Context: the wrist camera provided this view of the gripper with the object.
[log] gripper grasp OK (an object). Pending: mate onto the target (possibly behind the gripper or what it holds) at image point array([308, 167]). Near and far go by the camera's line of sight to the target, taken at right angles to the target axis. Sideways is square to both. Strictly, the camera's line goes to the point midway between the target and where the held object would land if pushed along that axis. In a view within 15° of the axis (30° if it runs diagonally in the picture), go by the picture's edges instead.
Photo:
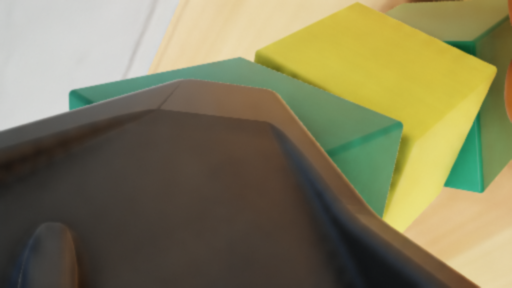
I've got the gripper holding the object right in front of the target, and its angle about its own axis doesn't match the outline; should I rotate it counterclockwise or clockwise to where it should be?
Rotate it 11° clockwise.
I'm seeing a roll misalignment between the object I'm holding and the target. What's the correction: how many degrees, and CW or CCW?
11° CW
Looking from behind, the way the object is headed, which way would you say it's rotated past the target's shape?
Counterclockwise.
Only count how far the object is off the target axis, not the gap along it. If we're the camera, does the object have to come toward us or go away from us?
away from us
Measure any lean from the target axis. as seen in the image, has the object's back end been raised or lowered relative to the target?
it's been raised.
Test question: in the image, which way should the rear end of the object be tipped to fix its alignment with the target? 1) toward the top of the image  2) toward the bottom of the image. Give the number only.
2
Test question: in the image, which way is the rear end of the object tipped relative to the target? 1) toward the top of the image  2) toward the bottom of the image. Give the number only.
1
